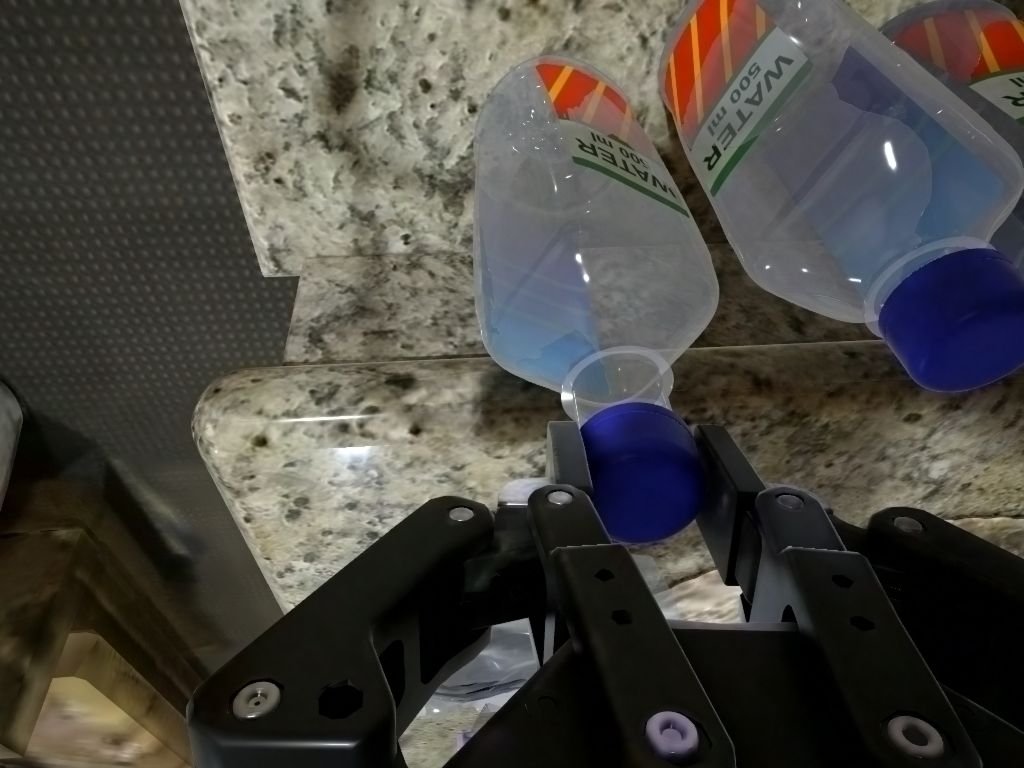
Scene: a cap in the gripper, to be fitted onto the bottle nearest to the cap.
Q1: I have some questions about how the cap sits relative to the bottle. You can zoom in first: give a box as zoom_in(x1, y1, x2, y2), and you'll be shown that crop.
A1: zoom_in(490, 350, 720, 580)
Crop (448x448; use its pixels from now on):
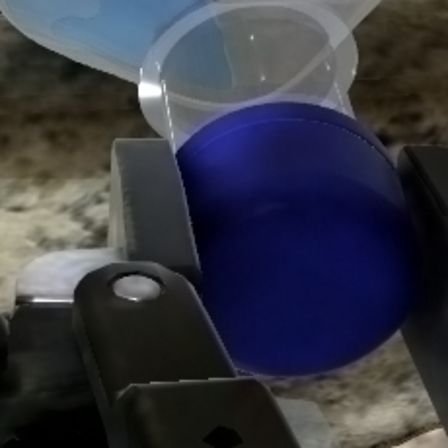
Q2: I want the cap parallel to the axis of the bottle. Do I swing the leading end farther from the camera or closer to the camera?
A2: closer
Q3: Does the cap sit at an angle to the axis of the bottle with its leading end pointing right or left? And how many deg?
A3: 1° right
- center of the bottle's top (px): (266,158)
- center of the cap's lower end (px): (276,201)
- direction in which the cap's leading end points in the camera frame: [0.02, -0.50, 0.86]
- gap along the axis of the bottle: 7 mm
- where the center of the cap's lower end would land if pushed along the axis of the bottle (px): (265,157)
